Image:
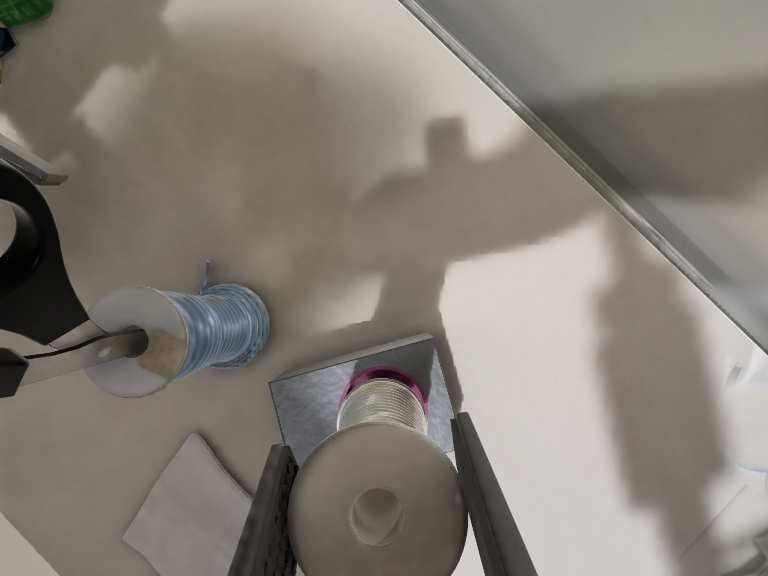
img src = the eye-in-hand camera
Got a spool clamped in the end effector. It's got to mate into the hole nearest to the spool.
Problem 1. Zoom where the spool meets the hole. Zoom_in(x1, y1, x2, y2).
zoom_in(220, 256, 540, 576)
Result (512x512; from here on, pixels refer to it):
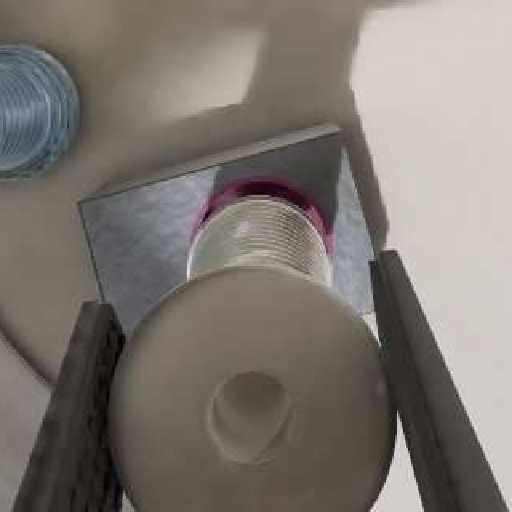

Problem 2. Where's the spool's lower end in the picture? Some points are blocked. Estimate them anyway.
(259, 269)

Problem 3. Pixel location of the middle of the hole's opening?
(261, 247)

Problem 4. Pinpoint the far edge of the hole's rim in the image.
(259, 314)

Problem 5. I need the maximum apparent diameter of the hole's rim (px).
133

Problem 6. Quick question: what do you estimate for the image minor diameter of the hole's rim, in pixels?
130

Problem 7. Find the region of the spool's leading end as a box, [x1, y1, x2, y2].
[187, 195, 331, 344]

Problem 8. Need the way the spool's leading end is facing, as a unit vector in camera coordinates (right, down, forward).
[0.01, 0.12, 0.99]

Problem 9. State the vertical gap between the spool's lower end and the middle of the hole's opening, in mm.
27.0

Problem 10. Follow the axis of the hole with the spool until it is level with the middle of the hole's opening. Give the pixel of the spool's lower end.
(260, 246)

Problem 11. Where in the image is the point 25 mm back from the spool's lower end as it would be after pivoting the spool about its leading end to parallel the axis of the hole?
(258, 296)

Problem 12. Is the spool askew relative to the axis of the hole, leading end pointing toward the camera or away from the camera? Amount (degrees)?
5° away

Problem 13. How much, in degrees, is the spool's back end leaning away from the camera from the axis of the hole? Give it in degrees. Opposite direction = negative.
-5

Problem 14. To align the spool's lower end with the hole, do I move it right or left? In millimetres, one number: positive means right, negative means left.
+0.6

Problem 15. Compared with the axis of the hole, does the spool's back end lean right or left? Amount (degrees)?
0°
